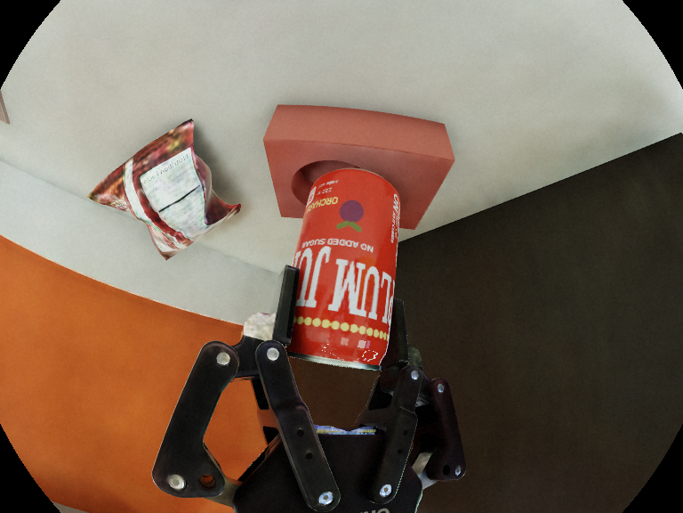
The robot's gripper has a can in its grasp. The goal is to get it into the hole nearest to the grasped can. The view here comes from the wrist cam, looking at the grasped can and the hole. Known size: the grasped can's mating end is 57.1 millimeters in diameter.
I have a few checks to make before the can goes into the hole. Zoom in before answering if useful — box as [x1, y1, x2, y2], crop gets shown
[240, 90, 590, 440]
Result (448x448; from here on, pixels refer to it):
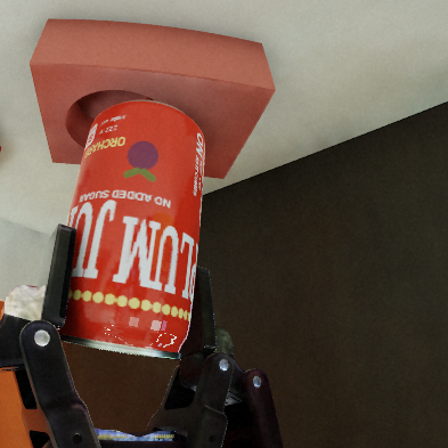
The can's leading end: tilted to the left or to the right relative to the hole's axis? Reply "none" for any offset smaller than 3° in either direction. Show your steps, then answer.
Leading end at (148, 131)
50 mm back along its center line: (134, 223)
If it were straight, that would be at (143, 223)
The difference has a component of 9.3 px to the left
At about 2.31 px/mm, that's 9.3 / 2.31 = 4.0 mm
Its rear end leans asin(4.0 / 50) = 5° that way, so its leading end points to the right
So: Right
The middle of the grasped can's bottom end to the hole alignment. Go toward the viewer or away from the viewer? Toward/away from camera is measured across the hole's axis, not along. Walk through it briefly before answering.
Leading end at (148, 131), hole at (119, 128)
Gap along the axis ≈ 7.1 mm
Pushed straight in, it lands at (149, 120)
Its miss has a component of 10.1 px toward the viewer
Scale that way ≈ 1.19 px/mm
Offset = 10.1 / 1.19 = 8.5 mm
So: Away
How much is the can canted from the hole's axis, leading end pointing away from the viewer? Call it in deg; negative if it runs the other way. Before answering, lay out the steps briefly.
If it were straight, the can would be seen about 52° from end-on
It's seen about 53° from end-on
Its rear end leans 53 - 52 = 1° away from the viewer, so its leading end points toward the viewer
So: -1
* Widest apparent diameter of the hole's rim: 109 px
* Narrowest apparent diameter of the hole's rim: 68 px
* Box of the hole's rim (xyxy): [65, 90, 173, 158]
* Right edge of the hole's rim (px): (173, 133)
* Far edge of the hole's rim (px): (118, 158)
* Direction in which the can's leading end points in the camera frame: [0.15, -0.91, 0.39]
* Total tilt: 5°
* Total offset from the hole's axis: 17.5 mm
